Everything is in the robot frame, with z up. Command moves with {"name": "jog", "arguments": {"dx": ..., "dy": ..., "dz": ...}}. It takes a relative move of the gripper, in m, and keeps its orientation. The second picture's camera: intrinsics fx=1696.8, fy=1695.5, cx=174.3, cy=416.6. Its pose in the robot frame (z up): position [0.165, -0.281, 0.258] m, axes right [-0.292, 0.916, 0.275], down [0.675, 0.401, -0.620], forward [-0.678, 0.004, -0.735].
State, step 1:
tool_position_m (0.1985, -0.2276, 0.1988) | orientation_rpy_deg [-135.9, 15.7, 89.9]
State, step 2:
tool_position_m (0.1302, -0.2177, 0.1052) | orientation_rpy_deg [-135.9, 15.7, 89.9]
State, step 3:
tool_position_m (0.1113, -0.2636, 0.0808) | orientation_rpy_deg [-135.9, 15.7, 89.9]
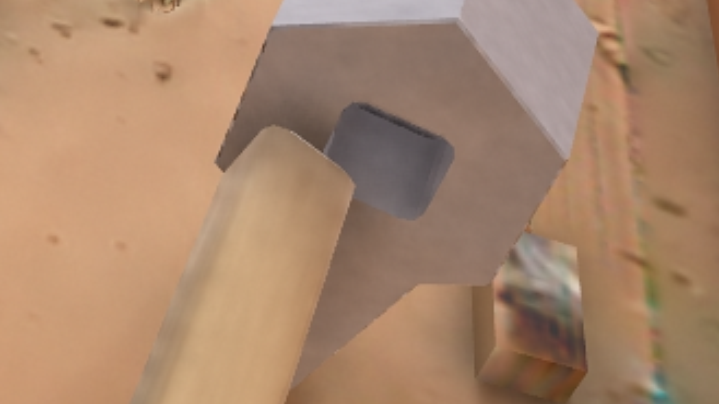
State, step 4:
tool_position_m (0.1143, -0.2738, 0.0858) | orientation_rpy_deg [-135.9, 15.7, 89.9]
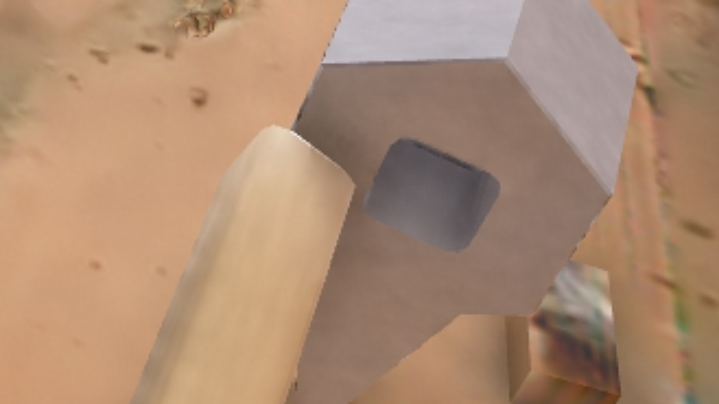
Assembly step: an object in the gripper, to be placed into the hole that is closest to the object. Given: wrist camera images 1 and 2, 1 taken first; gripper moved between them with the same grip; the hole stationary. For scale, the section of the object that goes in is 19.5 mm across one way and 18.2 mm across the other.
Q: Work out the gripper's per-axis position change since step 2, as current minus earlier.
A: (-0.0159, -0.0561, -0.0194)

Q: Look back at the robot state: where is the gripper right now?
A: (0.1143, -0.2738, 0.0858)
